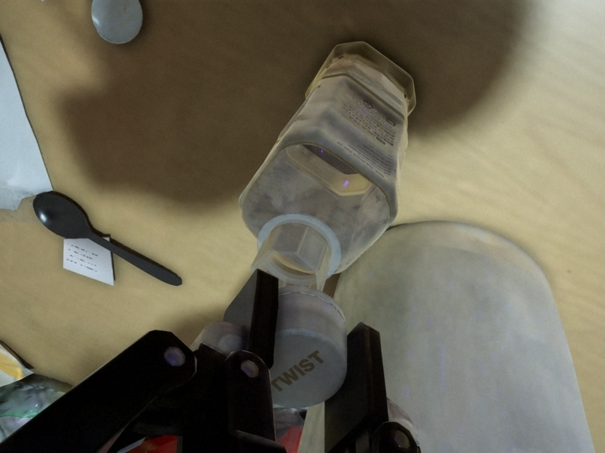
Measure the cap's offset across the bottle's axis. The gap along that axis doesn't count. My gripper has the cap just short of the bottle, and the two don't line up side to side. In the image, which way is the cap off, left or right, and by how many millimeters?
Right, 8.5 mm
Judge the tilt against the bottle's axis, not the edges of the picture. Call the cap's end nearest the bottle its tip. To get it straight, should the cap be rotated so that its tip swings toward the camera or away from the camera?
Toward the camera
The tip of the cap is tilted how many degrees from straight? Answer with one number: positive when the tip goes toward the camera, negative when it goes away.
-7°
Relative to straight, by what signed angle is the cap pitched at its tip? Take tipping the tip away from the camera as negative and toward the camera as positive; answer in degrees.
-7°
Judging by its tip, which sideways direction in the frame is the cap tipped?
Left
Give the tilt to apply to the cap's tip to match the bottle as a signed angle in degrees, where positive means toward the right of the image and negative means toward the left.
+12°
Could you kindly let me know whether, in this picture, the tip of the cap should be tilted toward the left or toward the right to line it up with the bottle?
The tip should be tilted toward the right.
